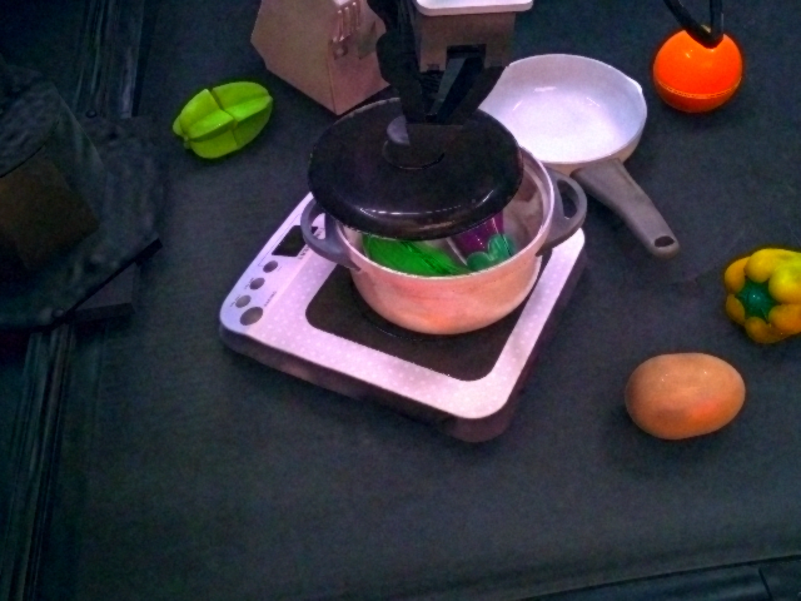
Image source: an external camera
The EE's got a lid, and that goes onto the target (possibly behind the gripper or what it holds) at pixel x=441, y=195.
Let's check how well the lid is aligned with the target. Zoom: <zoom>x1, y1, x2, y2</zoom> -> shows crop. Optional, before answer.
<zoom>190, 0, 670, 480</zoom>
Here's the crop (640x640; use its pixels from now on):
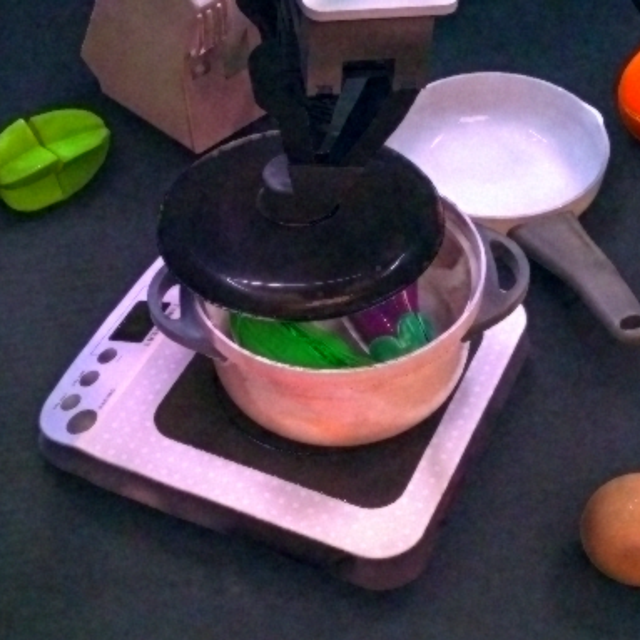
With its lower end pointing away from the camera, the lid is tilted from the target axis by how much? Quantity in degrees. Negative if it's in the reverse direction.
-1
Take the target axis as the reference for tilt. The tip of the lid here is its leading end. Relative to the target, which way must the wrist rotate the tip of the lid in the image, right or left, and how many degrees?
Right, 2 degrees
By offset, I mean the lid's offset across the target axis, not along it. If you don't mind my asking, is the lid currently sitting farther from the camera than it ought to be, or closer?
farther
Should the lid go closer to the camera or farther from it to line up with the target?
Closer
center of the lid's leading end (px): (299, 223)
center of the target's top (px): (335, 260)
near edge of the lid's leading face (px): (305, 323)
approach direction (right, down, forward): [0.08, 0.64, 0.76]
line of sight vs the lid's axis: 50°
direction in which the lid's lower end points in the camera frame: [0.05, 0.66, 0.75]
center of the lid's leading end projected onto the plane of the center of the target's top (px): (300, 228)
